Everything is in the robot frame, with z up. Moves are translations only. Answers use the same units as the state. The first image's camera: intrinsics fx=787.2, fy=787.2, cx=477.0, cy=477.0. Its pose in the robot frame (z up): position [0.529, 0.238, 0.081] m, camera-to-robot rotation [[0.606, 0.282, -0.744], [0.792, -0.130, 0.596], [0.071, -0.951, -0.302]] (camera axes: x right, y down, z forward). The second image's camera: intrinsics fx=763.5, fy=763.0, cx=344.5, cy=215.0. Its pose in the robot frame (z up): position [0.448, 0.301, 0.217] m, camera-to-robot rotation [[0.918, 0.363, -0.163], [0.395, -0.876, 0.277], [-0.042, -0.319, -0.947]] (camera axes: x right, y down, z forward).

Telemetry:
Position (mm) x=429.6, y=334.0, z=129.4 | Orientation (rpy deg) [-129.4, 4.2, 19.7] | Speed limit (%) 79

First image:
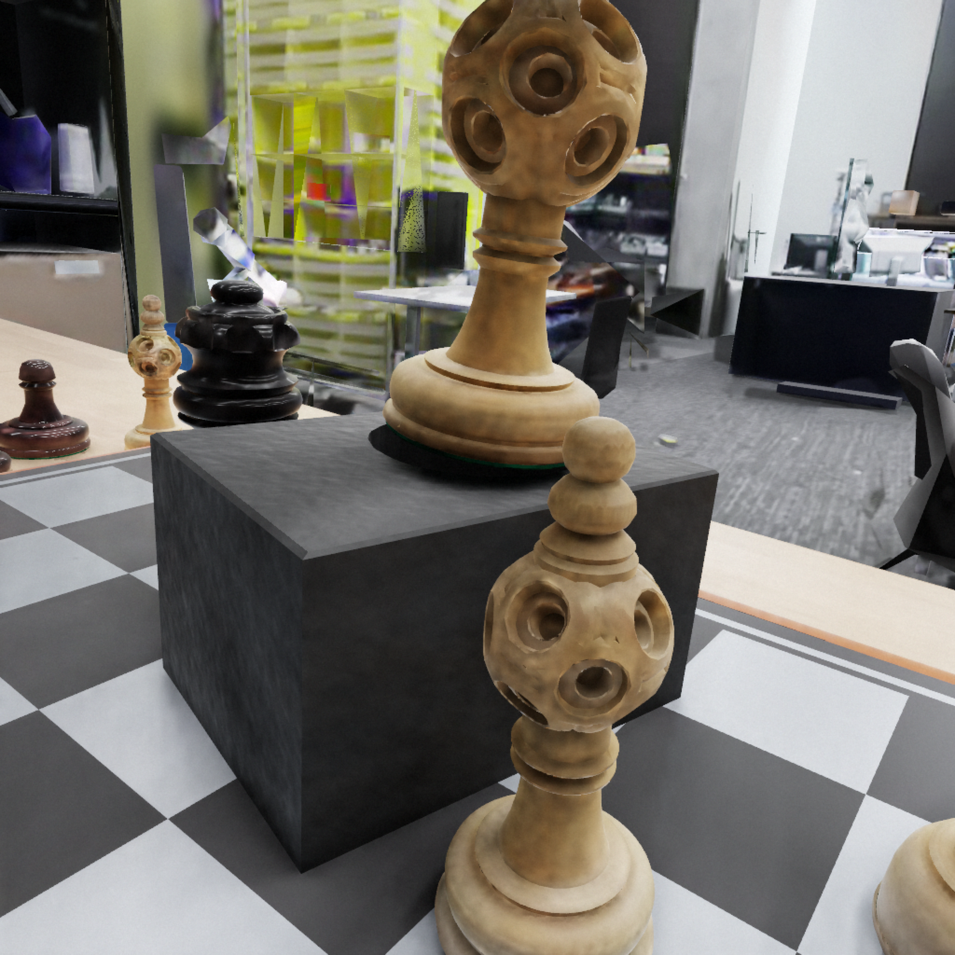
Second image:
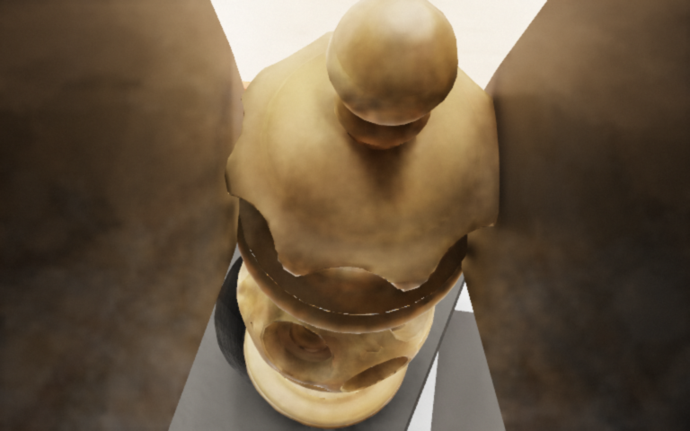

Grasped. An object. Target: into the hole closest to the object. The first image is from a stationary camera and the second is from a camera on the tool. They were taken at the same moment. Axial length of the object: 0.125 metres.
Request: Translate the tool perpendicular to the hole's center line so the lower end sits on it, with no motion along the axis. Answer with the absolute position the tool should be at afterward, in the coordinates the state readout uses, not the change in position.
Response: x=420.6, y=339.1, z=129.4
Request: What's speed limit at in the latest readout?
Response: 79%
